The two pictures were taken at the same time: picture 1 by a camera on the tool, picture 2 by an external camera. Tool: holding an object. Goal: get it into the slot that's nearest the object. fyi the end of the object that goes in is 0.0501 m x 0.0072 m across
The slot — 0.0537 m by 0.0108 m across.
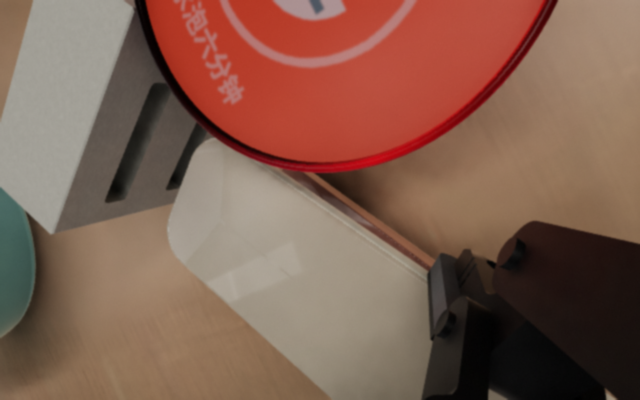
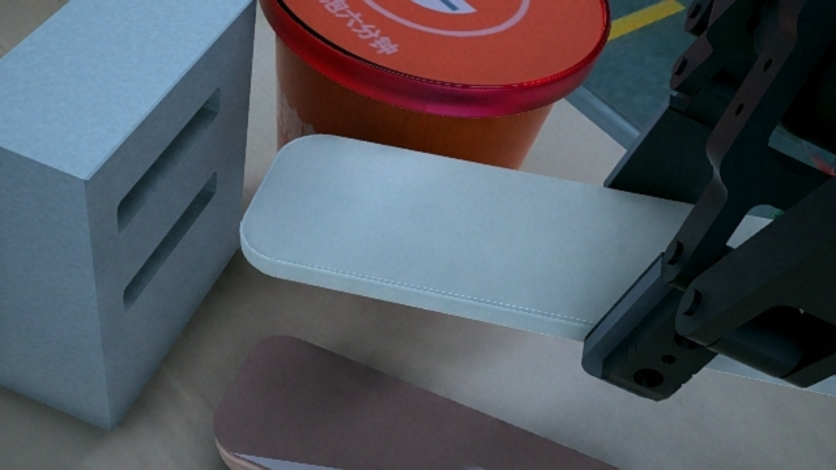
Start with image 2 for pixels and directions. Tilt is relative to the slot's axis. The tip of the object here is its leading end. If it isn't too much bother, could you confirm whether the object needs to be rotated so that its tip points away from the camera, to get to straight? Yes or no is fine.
No

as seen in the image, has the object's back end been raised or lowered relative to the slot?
it's been raised.

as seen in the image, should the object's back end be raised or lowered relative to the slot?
it should be lowered.

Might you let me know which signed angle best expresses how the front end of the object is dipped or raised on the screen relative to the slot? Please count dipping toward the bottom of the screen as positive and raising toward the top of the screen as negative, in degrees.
+10°
